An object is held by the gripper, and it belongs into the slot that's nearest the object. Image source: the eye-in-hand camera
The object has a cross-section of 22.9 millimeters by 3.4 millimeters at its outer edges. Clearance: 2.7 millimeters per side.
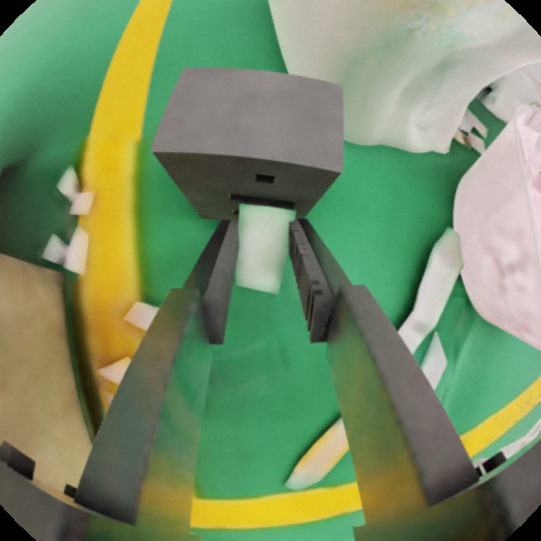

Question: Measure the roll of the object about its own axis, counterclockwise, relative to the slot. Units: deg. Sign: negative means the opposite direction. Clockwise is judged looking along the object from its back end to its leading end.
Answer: 7
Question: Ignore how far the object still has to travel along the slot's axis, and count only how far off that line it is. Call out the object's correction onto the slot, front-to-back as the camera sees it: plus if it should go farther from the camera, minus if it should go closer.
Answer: +4.8 mm
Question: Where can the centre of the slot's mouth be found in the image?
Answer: [261, 201]
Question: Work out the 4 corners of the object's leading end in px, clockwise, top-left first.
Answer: [239, 202], [296, 210], [296, 211], [241, 203]
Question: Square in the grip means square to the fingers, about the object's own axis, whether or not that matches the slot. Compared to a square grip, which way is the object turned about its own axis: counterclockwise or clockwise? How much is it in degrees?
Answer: counterclockwise, 7°
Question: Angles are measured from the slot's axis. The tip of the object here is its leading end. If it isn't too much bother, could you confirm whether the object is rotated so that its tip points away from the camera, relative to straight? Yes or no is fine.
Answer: No
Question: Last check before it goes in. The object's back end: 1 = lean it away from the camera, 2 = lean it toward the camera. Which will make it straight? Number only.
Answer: 2
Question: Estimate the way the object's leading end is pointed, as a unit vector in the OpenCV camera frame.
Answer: [0.14, -0.98, -0.15]
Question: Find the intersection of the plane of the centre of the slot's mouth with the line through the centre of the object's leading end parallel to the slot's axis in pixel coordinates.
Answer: [269, 198]
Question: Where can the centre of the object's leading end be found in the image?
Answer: [268, 206]
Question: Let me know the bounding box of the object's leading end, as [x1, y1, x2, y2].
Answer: [239, 202, 296, 211]
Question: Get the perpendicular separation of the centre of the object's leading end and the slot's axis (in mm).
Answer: 5.6 mm
